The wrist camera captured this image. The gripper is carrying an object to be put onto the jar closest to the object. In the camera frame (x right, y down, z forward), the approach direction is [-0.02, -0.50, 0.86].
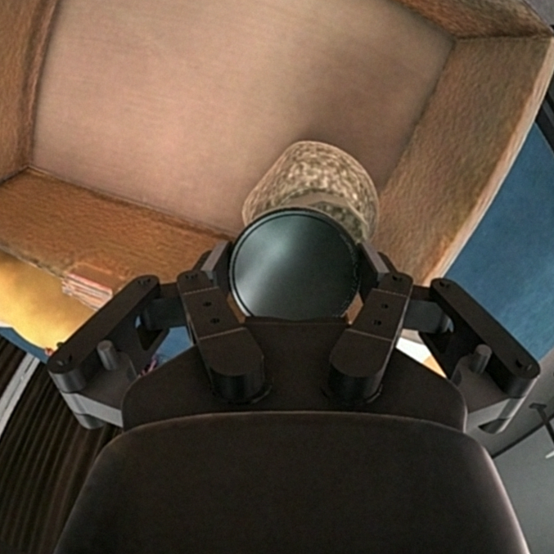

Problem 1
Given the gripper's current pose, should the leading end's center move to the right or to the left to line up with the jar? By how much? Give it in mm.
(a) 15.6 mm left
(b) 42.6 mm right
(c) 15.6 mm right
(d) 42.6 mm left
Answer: c
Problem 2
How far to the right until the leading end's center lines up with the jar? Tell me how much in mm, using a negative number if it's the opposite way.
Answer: 15.6
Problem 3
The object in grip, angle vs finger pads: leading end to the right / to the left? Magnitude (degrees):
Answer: Left, 1 degree
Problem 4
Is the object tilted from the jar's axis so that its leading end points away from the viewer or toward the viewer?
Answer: Away
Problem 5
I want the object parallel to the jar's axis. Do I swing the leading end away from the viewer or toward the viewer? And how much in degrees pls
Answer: Toward, 18 degrees
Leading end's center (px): (294, 266)
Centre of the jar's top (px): (320, 249)
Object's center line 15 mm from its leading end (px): (294, 275)
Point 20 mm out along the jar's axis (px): (325, 270)
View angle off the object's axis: 17 degrees
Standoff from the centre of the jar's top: 13.0 mm
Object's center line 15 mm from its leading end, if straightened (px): (295, 284)
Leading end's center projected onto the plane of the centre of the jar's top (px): (292, 253)
